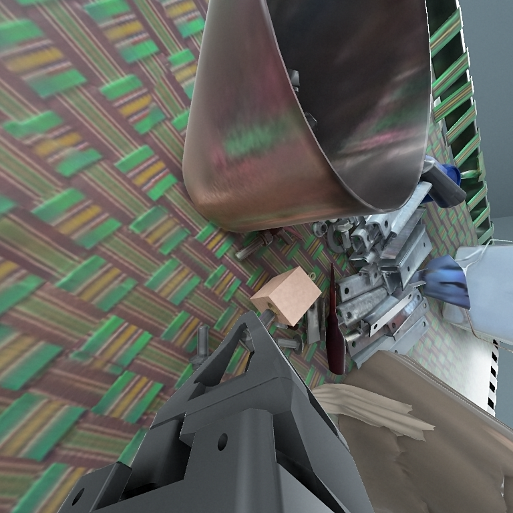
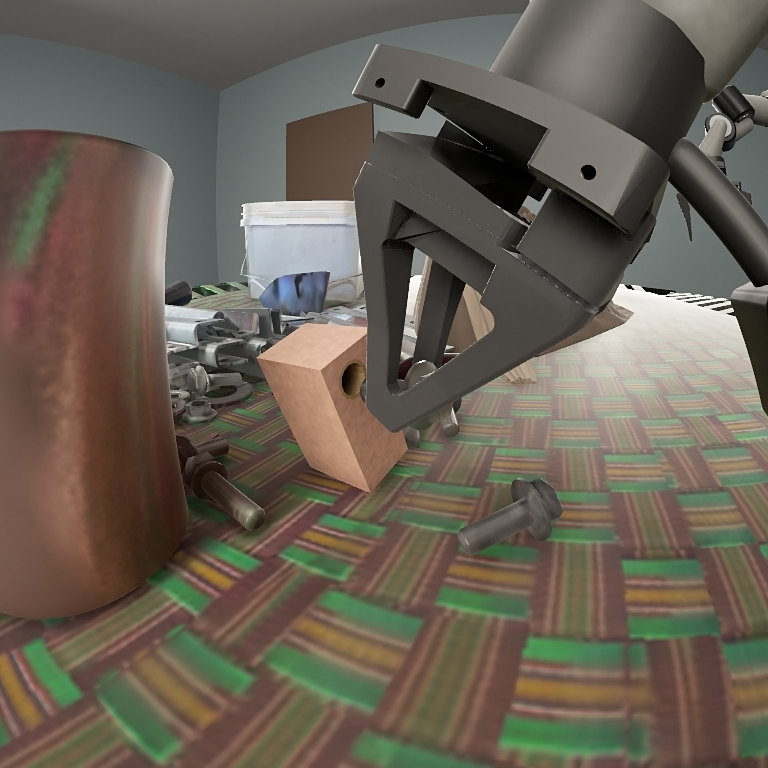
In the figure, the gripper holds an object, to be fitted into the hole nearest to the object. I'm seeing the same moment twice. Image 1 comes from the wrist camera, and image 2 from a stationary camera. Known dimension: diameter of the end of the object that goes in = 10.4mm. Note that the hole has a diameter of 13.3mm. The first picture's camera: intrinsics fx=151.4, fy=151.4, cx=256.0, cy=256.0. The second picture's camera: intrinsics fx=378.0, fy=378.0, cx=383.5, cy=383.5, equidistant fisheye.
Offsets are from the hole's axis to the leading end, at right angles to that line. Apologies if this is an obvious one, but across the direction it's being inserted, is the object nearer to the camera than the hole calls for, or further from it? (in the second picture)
further
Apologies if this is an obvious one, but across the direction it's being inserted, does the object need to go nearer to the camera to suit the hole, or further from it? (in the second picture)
nearer
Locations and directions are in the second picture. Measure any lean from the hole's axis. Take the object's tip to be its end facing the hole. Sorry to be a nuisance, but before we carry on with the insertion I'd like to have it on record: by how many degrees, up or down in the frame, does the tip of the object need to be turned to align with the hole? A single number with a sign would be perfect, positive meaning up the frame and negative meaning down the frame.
+5°
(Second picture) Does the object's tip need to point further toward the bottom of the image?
No
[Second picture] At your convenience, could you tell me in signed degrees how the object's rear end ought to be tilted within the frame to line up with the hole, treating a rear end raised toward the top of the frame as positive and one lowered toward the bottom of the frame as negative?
-5°
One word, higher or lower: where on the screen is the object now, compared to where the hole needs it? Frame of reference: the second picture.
lower
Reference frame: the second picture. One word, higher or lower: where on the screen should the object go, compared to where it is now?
higher
